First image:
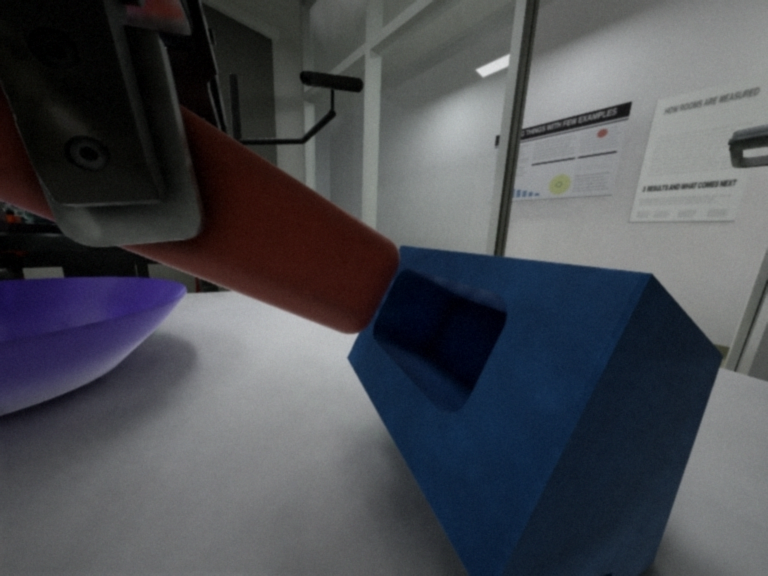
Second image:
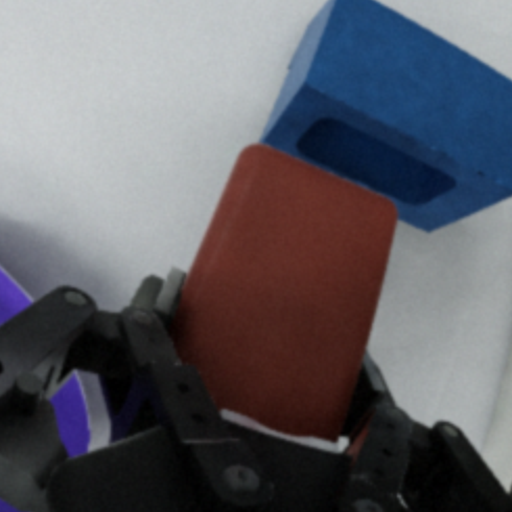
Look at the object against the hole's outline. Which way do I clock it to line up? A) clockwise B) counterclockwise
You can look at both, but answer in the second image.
A
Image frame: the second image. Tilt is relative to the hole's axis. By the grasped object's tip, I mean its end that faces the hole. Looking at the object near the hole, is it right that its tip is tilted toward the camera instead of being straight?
No
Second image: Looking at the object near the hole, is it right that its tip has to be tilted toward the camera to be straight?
Yes
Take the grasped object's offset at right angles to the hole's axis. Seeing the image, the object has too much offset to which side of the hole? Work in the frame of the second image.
The left
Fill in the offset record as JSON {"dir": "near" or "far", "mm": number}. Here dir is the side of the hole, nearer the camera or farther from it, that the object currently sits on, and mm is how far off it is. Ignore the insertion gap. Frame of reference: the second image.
{"dir": "near", "mm": 10}
